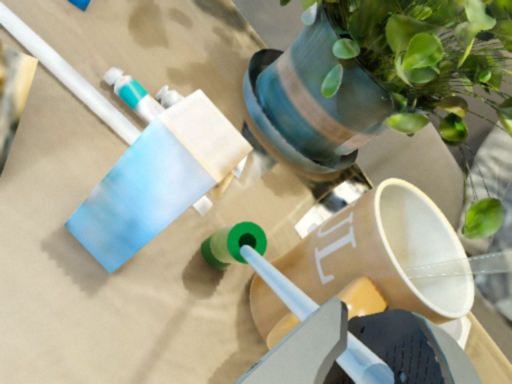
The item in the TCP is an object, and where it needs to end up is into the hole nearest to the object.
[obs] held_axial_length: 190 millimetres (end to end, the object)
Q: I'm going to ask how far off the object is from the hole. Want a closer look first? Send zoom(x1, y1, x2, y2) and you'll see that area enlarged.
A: zoom(200, 210, 300, 310)
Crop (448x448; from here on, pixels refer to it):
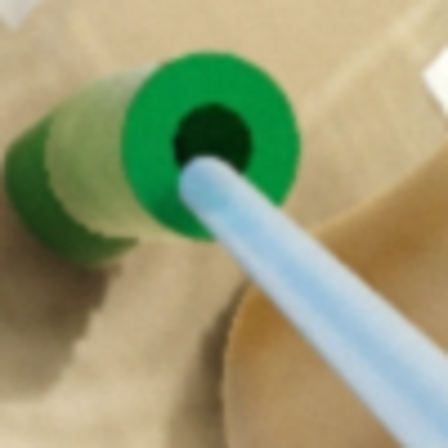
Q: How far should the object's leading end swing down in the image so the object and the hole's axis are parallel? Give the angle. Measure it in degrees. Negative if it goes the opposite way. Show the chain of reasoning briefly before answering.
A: Leading end at (206, 185)
50 mm back along its center line: (273, 250)
If it were straight, that would be at (342, 178)
The difference has a component of 66.3 px down in the image
At about 8.85 px/mm, that's 66.3 / 8.85 = 7.5 mm
Its tail end leans asin(7.5 / 50) = 9° that way, so its leading end points up in the image
Answer: 9
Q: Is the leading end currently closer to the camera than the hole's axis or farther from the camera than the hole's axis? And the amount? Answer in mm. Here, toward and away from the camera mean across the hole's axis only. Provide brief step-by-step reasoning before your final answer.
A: Leading end at (206, 185), hole at (213, 145)
Gap along the axis ≈ 4.8 mm
Pushed straight in, it lands at (196, 185)
Its miss has a component of 19.8 px closer to the camera
Scale that way ≈ 6.83 px/mm
Offset = 19.8 / 6.83 = 2.9 mm
Answer: 2.9 mm closer
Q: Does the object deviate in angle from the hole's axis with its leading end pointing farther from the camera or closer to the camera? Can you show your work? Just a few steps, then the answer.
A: Leading end at (206, 185)
50 mm back along its center line: (273, 250)
If it were straight, that would be at (342, 178)
The difference has a component of 70.5 px closer to the camera
At about 8.2 px/mm, that's 70.5 / 8.2 = 8.6 mm
Its tail end leans asin(8.6 / 50) = 10° that way, so its leading end points farther from the camera
Answer: farther
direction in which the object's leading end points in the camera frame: [-0.17, -0.02, 0.98]
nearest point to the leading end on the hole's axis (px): (223, 144)
